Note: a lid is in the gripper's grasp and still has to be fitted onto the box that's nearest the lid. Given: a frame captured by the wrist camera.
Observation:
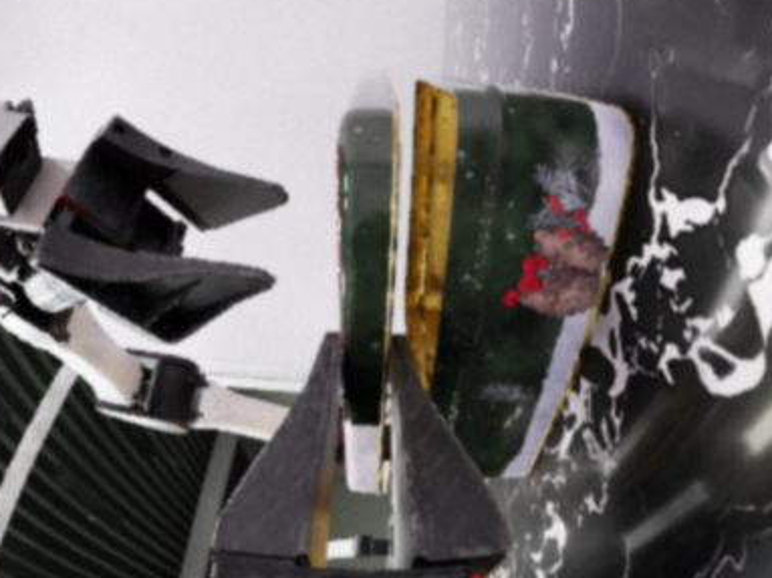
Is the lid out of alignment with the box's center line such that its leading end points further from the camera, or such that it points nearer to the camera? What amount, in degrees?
0°

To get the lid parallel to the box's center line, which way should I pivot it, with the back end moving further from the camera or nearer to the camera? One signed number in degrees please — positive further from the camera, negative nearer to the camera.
0

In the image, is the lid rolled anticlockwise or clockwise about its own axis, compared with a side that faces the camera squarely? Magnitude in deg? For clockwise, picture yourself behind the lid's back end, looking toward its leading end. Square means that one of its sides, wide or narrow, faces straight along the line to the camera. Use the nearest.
30° clockwise

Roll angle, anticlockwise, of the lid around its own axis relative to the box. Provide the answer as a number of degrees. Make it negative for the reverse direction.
-4

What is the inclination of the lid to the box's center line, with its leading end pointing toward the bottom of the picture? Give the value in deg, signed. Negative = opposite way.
-1

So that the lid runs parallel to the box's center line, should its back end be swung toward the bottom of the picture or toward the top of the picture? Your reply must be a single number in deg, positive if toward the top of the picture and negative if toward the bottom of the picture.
1

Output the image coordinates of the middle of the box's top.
(419, 248)

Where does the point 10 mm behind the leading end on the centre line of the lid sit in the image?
(367, 257)

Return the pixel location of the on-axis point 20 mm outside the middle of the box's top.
(380, 247)

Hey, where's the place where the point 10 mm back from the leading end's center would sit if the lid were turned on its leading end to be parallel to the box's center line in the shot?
(367, 257)

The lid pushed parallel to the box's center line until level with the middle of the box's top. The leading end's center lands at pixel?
(420, 259)

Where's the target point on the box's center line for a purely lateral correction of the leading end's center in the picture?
(387, 247)
